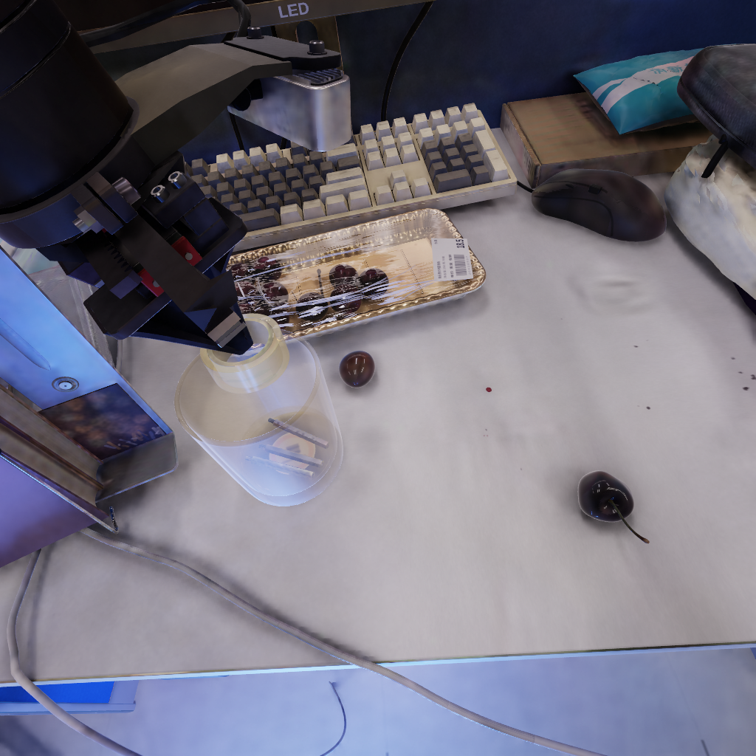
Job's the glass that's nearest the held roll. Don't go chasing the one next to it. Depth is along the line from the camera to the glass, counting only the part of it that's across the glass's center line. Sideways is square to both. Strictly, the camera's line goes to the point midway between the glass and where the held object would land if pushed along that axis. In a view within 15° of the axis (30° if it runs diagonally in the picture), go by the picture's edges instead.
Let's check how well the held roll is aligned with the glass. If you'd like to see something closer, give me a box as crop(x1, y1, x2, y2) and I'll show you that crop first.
crop(150, 260, 390, 500)
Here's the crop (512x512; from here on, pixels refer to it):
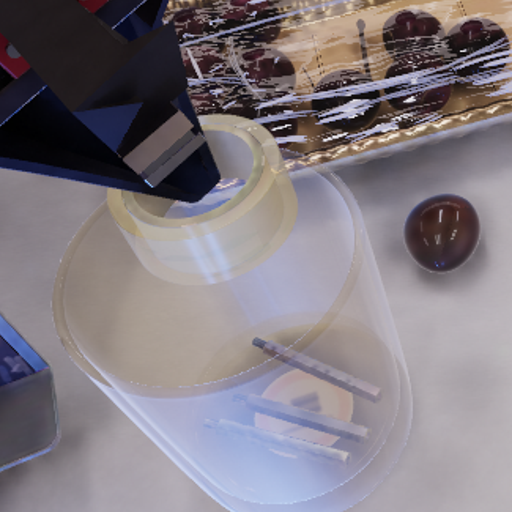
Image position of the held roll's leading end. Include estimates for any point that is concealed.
x=216, y=220
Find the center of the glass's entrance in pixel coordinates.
x=209, y=256
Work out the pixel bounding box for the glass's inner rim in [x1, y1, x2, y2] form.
[63, 149, 354, 385]
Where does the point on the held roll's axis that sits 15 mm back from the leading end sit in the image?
x=196, y=179
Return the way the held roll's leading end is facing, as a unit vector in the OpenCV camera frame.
[0.09, 0.63, 0.77]
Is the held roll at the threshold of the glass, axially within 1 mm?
no
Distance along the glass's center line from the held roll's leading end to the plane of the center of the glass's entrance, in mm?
4 mm
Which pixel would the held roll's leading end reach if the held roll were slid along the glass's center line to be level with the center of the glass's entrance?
x=222, y=231
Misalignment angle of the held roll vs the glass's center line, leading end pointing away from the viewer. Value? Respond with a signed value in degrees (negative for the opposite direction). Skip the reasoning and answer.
-1
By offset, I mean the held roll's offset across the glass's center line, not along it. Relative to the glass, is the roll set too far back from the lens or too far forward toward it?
Too far back from the lens, 6 mm.
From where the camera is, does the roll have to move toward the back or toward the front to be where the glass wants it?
front
